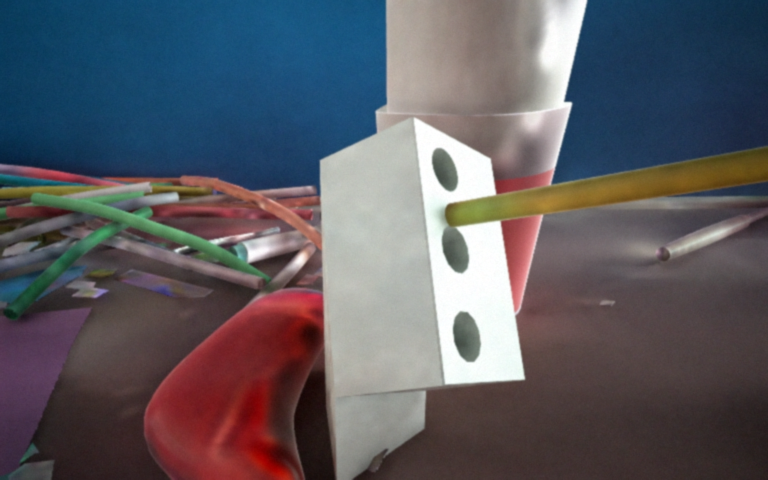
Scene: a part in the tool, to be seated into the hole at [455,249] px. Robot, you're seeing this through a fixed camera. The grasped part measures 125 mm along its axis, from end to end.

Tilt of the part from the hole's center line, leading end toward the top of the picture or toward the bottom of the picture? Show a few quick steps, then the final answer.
Leading end at (451, 215)
50 mm back along its center line: (684, 176)
If it were straight, that would be at (676, 142)
The difference has a component of 35.1 px toward the bottom of the picture
At about 5.39 px/mm, that's 35.1 / 5.39 = 6.5 mm
Its rear end leans asin(6.5 / 50) = 7° that way, so its leading end points toward the top of the picture
Answer: up

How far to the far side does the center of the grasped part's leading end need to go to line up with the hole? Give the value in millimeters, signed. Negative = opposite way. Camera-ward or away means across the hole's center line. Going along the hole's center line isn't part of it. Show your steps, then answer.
Leading end at (451, 215), hole at (455, 249)
Gap along the axis ≈ 0.6 mm
Pushed straight in, it lands at (449, 216)
Its miss has a component of 3.4 px to the far side
Scale that way ≈ 2.09 px/mm
Offset = 3.4 / 2.09 = 1.6 mm
Answer: -1.6
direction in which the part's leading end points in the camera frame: [-0.79, 0.12, 0.60]
